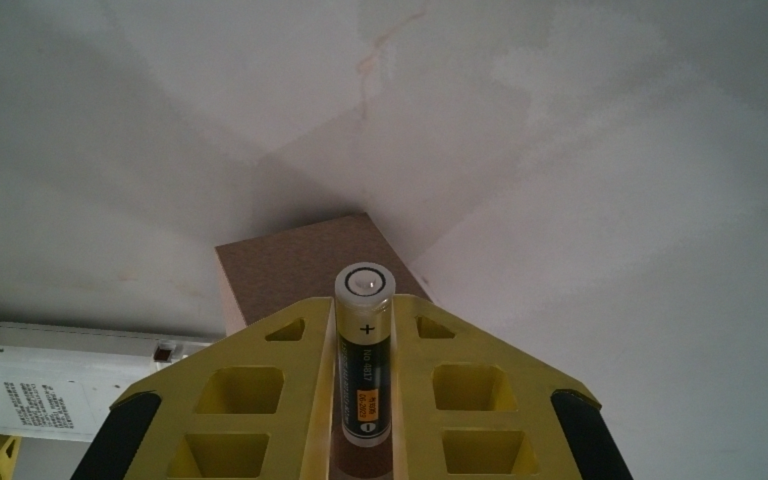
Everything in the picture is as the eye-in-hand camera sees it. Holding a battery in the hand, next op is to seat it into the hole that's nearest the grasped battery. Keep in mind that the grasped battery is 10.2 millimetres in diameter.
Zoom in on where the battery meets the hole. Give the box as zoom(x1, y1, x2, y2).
zoom(250, 260, 470, 480)
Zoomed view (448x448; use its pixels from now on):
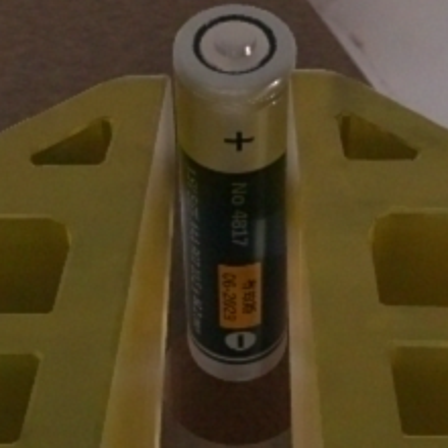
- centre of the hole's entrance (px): x=236, y=377
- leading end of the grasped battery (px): x=237, y=341
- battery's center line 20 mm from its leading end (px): x=236, y=221
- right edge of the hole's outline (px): x=313, y=379
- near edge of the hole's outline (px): x=234, y=445
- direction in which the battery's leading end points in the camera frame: [-0.01, 0.75, 0.66]
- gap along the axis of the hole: 3 mm
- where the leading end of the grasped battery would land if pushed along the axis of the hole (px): x=236, y=361
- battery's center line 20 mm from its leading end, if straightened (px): x=242, y=209
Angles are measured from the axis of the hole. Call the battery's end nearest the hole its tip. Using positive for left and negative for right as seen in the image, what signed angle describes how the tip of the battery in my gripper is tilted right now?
-2°
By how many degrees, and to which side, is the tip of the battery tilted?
2° to the right
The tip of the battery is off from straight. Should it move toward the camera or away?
toward
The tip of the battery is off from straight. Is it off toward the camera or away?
away
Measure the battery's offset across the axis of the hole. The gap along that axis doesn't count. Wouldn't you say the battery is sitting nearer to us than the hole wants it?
No
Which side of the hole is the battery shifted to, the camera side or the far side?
The far side, 2 mm.
